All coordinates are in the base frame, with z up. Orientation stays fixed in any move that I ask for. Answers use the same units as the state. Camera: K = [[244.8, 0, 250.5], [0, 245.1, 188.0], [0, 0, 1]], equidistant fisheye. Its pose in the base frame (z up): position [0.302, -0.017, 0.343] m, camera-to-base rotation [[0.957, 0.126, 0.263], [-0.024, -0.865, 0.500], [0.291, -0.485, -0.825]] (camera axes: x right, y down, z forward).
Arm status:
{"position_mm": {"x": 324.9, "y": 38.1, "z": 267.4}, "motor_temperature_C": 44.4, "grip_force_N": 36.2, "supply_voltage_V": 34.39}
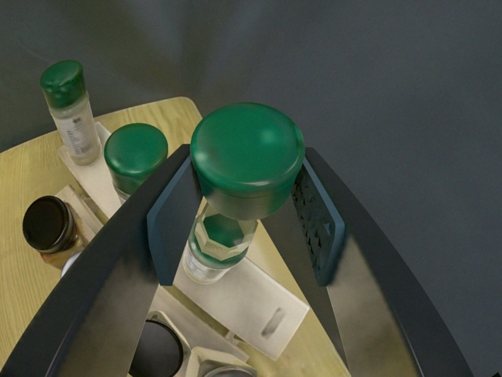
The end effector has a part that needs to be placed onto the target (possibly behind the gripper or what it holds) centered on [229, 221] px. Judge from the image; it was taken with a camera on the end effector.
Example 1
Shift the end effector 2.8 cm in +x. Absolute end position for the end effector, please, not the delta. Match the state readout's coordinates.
{"x": 352.9, "y": 38.1, "z": 267.4}
